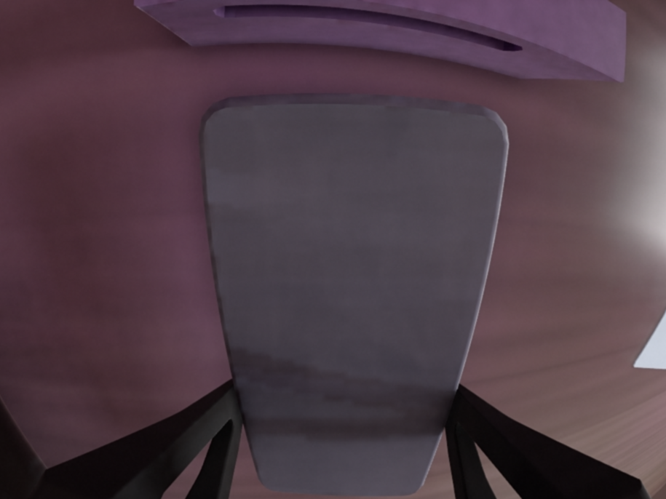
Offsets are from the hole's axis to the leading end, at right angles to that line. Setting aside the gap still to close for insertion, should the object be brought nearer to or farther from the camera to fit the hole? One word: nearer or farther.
farther

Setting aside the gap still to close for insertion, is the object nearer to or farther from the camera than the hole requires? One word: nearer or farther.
nearer

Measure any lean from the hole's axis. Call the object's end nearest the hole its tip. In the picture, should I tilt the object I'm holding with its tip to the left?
No

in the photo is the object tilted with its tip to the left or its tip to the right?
left

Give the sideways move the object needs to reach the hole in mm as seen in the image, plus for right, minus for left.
+5.2 mm

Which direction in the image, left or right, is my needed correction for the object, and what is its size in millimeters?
Right, 5.2 mm
